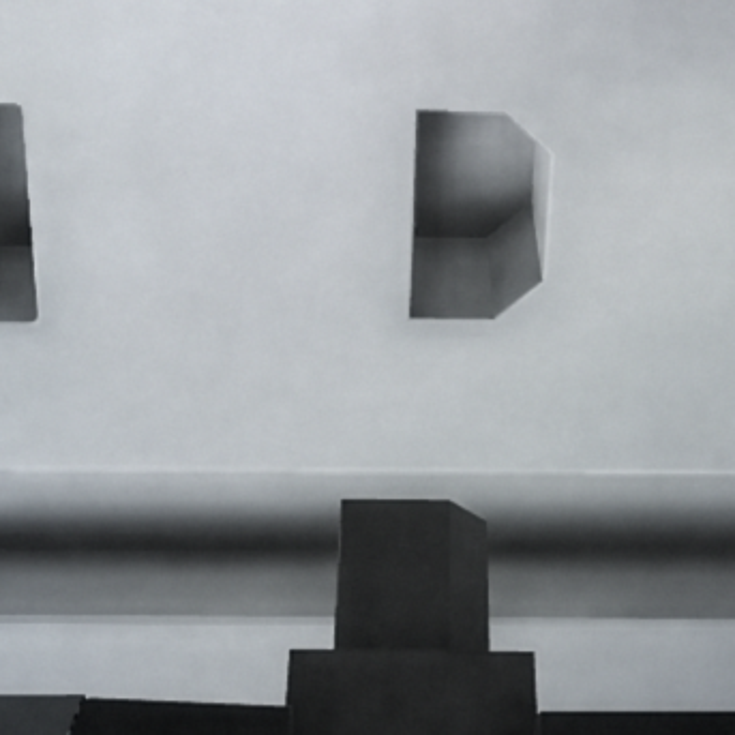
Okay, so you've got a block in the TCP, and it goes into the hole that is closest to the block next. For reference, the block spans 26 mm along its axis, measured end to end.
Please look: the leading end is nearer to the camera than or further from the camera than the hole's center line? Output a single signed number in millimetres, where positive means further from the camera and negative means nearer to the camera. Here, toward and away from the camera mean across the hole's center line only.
1.4
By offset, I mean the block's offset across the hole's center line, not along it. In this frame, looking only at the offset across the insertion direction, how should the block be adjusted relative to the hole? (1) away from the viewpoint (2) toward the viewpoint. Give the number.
2
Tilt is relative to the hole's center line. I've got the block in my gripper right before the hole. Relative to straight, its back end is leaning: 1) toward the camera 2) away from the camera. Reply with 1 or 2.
2
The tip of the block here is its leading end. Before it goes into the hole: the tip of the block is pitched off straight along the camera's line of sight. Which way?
Toward the lens
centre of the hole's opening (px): (478, 219)
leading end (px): (414, 582)
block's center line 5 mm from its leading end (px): (413, 663)
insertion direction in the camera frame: [-0.02, -0.41, 0.91]
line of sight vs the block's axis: 58.6 degrees
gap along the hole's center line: 34.4 mm
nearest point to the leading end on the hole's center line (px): (508, 559)
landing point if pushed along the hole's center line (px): (406, 239)
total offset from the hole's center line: 5.7 mm
